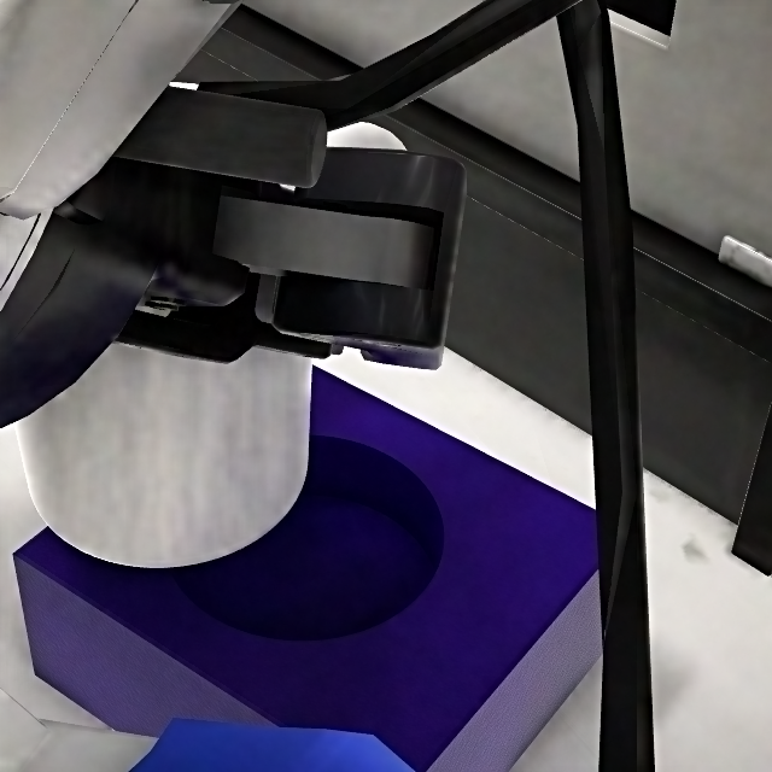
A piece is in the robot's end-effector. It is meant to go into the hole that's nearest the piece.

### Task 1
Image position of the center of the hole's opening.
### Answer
(304, 530)

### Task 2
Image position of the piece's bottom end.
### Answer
(170, 477)

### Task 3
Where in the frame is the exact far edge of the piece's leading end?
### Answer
(171, 394)

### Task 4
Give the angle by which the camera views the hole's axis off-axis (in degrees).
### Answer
43

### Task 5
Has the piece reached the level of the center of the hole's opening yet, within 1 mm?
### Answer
no

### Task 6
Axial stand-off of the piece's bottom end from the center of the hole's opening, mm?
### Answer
12.8 mm

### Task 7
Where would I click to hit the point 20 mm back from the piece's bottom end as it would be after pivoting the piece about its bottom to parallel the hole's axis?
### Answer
(165, 412)

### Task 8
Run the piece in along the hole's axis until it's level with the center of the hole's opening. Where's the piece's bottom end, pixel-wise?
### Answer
(173, 516)

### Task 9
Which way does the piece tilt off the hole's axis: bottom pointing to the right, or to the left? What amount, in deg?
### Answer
1° right

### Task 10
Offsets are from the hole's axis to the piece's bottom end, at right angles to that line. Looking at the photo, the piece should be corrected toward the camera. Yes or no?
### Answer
Yes

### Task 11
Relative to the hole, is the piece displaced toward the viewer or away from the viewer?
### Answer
Away from the viewer

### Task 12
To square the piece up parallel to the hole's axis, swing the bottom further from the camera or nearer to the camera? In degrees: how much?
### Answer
2° further

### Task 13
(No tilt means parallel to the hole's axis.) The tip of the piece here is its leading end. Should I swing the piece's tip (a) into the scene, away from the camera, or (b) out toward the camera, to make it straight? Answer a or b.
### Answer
a
